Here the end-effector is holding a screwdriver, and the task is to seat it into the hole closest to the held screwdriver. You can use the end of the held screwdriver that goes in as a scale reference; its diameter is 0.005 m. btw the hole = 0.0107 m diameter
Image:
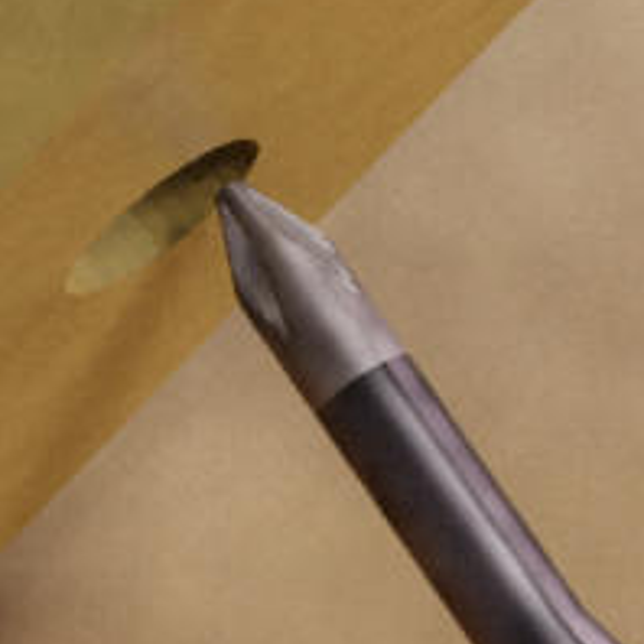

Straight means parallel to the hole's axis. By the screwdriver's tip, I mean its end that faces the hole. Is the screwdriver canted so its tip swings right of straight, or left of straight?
Right

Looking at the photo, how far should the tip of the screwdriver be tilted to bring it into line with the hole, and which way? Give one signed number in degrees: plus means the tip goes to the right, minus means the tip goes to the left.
-4°

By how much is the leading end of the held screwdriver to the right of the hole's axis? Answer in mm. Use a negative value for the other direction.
+3.0

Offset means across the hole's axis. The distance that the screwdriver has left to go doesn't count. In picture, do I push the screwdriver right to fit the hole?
No
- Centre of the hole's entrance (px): [163, 216]
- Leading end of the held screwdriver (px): [228, 189]
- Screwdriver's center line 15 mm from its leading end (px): [413, 459]
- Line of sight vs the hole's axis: 76°
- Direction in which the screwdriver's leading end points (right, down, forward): [-0.58, -0.79, 0.19]
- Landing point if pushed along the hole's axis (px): [217, 176]
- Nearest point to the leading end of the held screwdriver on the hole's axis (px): [174, 230]
